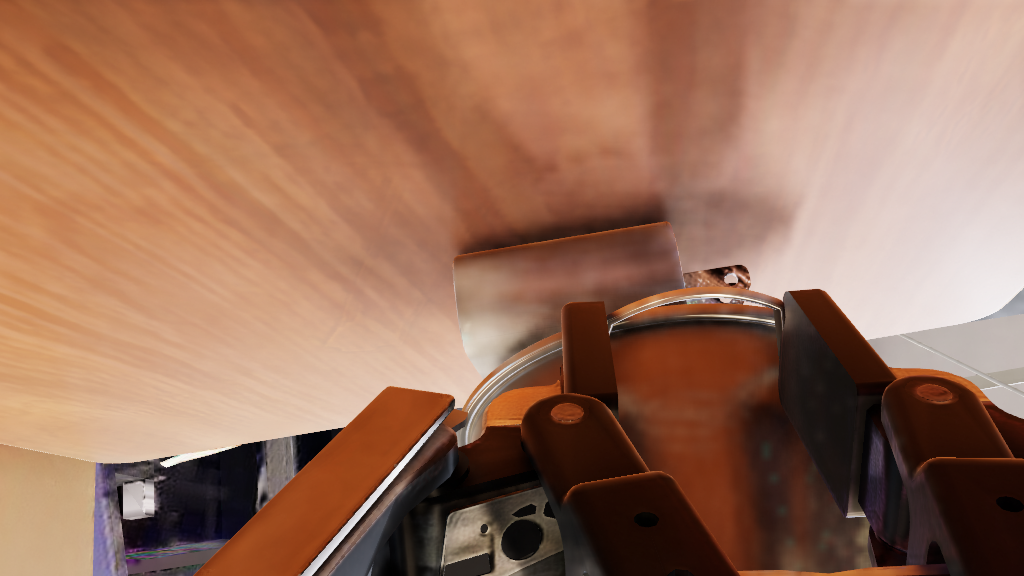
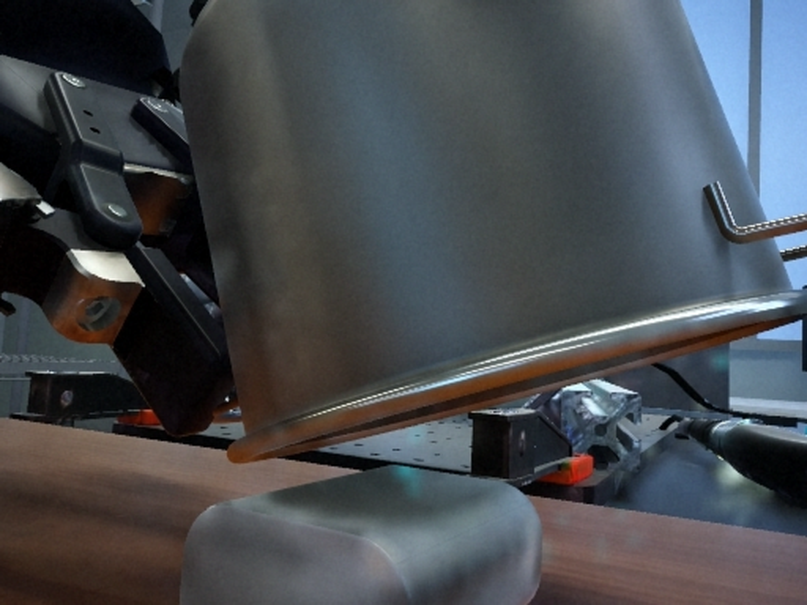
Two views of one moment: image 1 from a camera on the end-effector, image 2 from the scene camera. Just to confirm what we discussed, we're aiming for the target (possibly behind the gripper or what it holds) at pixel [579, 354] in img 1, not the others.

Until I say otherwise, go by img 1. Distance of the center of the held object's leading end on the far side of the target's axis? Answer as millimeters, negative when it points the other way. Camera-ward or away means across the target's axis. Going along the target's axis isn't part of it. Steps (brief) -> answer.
Img 1: leading end at x=664, y=425, target at x=579, y=354
Img 2: leading end at x=511, y=396, target at x=382, y=490
Let g be the gap along the axis, d the offset away from img 1's camera, and s the offset to the right in img 1
s ≈ 16.4 mm
In img 1 it looks 19.1 mm out along the axis: 0.97 g + 0.24 d - 0.01 s = 19.1
In img 2 it looks 21.6 mm across the axis (right is positive): 0.86 d + 0.5 s = 21.6
Solving: g = 16.0 mm, d = 15.6 mm
Answer: 15.6
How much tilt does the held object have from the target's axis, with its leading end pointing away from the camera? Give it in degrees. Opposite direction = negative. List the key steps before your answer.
If it were straight, the held object would be seen about 81° from end-on
It's seen about 62° from end-on
Its back end leans 81 - 62 = 19° toward the camera, so its leading end points away from the camera
Answer: 19
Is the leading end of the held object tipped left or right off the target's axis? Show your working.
Leading end at x=664, y=425
10 mm back along its center line: x=671, y=465
If it were straight, that would be at x=672, y=469
The difference has a component of 1.4 px left
At about 4.46 px/mm, that's 1.4 / 4.46 = 0.3 mm
Its back end leans asin(0.3 / 10) = 2° that way, so its leading end points right
Answer: Right
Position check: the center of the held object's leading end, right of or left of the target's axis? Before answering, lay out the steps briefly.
Leading end at x=664, y=425, target at x=579, y=354
Gap along the axis ≈ 16.0 mm
Pushed straight on, it lands at x=652, y=358
Its miss has a component of 71.9 px right
Scale that way ≈ 4.38 px/mm
Offset = 71.9 / 4.38 = 16.4 mm
Answer: Right
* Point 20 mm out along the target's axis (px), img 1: x=592, y=444
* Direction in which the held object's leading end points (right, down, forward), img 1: [-0.04, -0.80, 0.60]
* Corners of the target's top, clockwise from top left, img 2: x=203, y=499, x=382, y=462, x=522, y=484, x=380, y=539
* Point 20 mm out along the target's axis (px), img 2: x=389, y=367
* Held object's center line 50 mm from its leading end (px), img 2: x=438, y=138
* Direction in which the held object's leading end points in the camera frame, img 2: [0.24, 0.95, -0.20]
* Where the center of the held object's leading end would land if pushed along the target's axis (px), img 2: x=507, y=489
